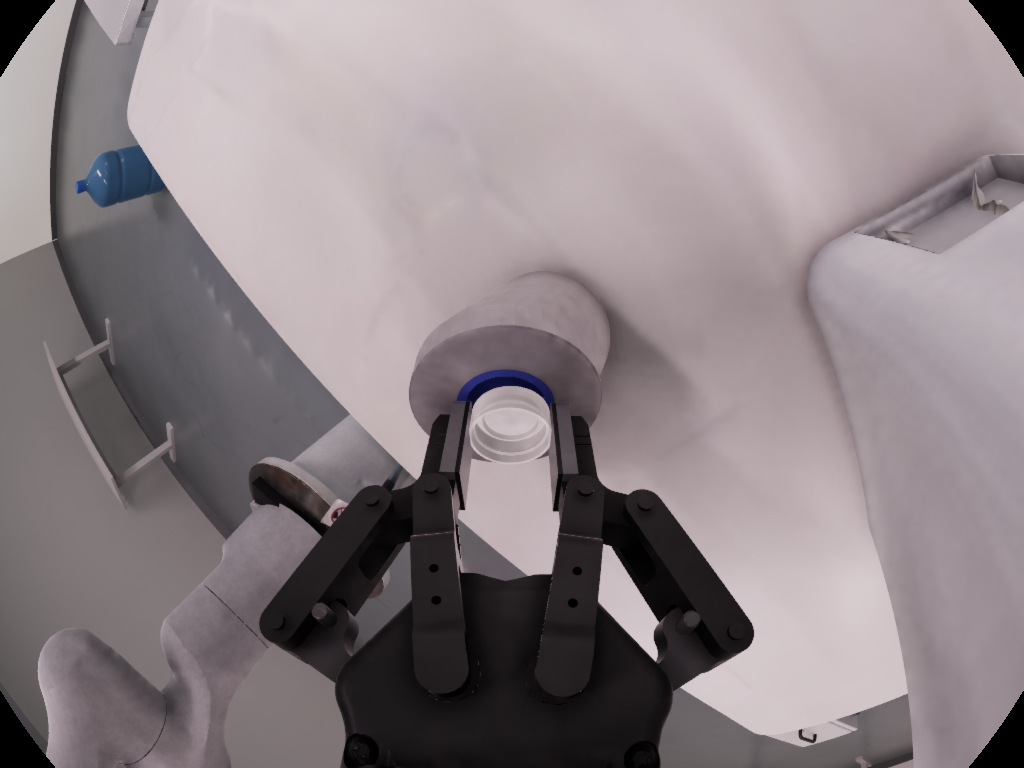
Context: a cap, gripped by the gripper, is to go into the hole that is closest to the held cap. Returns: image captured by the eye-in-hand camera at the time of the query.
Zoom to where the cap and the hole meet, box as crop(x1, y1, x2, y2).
crop(420, 310, 580, 470)
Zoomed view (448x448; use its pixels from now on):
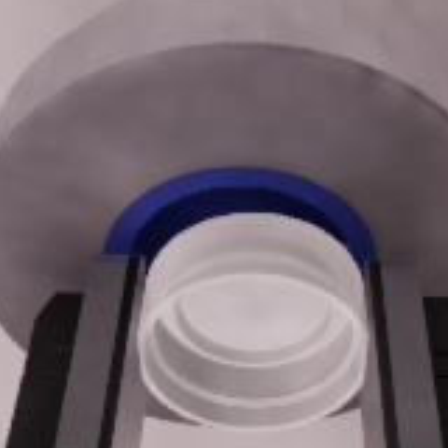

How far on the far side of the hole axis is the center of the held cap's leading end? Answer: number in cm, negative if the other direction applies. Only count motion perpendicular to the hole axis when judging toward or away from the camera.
+0.2

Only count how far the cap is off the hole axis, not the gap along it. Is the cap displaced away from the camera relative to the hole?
Yes

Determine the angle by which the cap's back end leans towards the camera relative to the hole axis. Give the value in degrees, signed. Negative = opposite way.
+3
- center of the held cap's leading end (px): x=254, y=292
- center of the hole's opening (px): x=239, y=270
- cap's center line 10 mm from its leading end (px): x=253, y=343
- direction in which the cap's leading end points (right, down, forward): [0.01, -0.65, 0.76]
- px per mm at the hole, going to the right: 6.9
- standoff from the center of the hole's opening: 0.2 cm
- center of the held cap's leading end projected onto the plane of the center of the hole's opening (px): x=254, y=280
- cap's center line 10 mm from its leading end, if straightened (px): x=255, y=345
